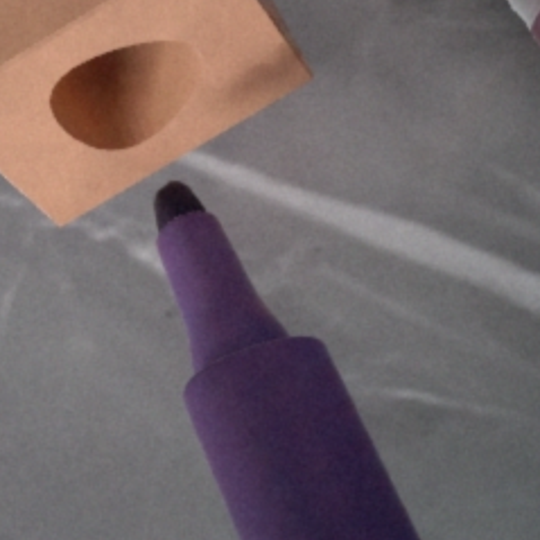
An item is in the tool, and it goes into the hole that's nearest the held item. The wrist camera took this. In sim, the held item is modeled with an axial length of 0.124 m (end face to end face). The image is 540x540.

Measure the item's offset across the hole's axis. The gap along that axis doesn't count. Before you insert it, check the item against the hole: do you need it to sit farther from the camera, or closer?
Closer
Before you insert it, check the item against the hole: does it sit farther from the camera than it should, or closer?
Farther
